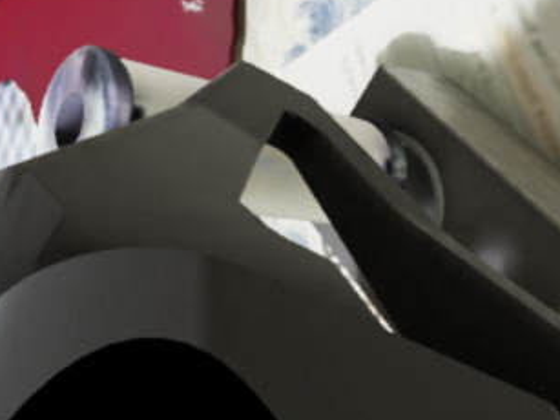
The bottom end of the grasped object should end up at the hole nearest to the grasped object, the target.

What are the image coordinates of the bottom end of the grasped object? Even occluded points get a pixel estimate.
(362, 173)
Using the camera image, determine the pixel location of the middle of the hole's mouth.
(384, 198)
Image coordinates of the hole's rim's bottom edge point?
(386, 261)
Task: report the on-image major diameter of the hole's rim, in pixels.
124
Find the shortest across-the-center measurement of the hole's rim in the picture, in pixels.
95
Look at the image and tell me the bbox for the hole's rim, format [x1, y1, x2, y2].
[339, 138, 435, 261]
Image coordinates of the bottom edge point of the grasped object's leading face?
(360, 230)
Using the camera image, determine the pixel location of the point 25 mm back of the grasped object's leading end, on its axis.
(262, 155)
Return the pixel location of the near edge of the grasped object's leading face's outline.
(409, 172)
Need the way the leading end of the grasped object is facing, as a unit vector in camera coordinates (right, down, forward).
[0.76, 0.22, 0.61]
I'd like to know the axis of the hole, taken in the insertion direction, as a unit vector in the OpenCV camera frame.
[0.78, 0.12, 0.62]
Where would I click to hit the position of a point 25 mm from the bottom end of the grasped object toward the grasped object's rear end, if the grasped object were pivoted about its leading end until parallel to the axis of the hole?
(259, 170)
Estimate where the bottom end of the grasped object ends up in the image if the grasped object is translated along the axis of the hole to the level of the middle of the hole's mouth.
(370, 173)
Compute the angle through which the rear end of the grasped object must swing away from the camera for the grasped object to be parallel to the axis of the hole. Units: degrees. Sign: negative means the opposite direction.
1.5
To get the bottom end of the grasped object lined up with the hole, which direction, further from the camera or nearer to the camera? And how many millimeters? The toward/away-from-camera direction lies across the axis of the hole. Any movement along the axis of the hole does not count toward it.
3 mm nearer
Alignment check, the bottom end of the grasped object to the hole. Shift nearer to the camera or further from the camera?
nearer
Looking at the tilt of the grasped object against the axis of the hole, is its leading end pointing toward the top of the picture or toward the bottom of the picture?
down
